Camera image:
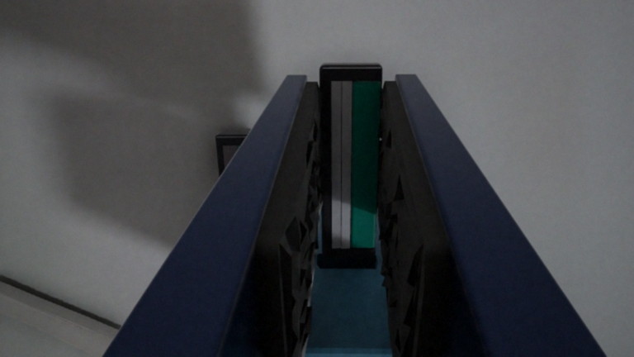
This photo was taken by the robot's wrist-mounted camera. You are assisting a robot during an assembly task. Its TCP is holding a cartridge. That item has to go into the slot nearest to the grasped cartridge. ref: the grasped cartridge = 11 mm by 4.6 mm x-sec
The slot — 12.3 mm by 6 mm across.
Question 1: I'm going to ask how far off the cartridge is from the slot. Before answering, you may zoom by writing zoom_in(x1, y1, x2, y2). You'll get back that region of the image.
zoom_in(250, 50, 520, 320)
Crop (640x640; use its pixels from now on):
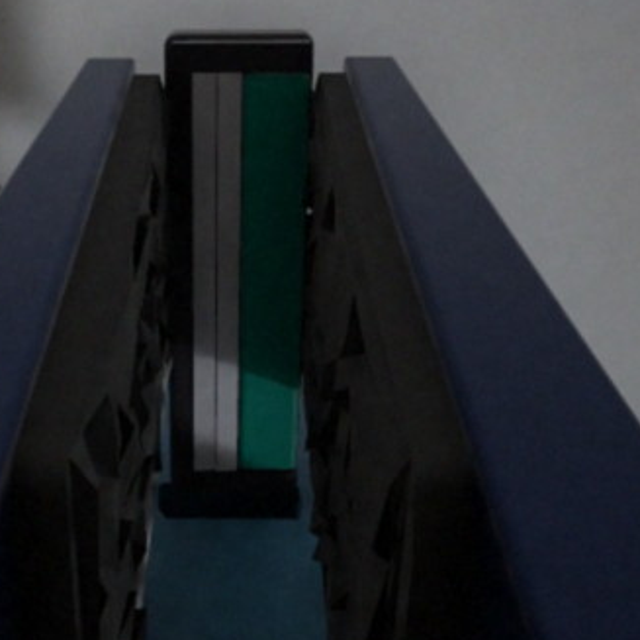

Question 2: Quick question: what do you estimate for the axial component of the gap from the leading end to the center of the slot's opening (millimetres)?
0.3 mm

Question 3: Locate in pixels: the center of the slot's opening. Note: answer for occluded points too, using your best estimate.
(229, 500)

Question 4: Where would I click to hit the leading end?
(233, 483)

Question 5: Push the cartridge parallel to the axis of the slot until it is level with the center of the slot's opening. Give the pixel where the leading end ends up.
(233, 486)

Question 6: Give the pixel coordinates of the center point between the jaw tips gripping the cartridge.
(236, 226)

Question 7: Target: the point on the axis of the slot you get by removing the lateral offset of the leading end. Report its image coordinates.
(229, 497)

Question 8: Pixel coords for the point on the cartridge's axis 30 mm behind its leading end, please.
(237, 144)

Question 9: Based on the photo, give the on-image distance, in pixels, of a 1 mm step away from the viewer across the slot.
6.1

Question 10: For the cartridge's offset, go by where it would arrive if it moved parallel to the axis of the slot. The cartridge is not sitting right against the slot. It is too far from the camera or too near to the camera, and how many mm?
Too far from the camera, by 2.3 mm.

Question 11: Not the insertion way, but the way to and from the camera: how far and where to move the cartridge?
2.3 mm closer to the camera

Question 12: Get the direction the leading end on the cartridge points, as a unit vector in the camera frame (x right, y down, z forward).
[0.02, 0.92, 0.38]

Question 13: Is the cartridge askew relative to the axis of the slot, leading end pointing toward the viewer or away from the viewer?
away

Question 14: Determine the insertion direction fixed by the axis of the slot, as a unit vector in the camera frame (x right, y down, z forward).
[0.01, 0.94, 0.35]

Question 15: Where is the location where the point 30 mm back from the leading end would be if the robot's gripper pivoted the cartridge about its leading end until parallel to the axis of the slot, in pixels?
(240, 141)

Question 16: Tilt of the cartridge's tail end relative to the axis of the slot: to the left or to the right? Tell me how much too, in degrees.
0°

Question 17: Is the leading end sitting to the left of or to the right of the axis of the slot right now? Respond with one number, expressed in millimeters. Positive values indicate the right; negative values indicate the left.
+0.3
